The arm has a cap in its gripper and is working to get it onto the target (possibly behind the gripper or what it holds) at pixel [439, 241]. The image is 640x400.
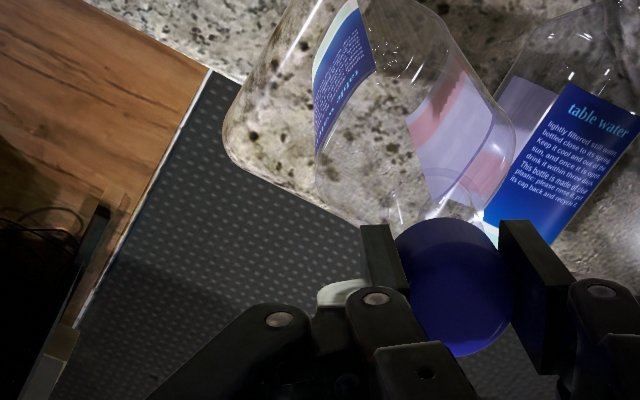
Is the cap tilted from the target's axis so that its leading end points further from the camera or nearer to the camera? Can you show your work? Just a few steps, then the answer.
Leading end at [439, 272]
20 mm back along its center line: [456, 308]
If it were straight, that would be at [455, 323]
The difference has a component of 13.4 px nearer to the camera
At about 3.14 px/mm, that's 13.4 / 3.14 = 4.3 mm
Its tail end leans asin(4.3 / 20) = 12° that way, so its leading end points further from the camera
So: Further
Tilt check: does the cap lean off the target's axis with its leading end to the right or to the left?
Left
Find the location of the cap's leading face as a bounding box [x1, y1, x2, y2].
[381, 216, 498, 324]
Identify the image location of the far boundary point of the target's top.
[450, 275]
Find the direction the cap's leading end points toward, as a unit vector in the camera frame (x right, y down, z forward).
[-0.02, -0.32, 0.95]
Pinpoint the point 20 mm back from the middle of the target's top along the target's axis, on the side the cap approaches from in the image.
[454, 286]
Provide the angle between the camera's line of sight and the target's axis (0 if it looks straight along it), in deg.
37 deg
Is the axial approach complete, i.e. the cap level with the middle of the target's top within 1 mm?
No
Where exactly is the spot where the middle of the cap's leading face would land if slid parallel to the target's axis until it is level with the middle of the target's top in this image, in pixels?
[431, 242]
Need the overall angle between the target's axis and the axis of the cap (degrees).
13 deg
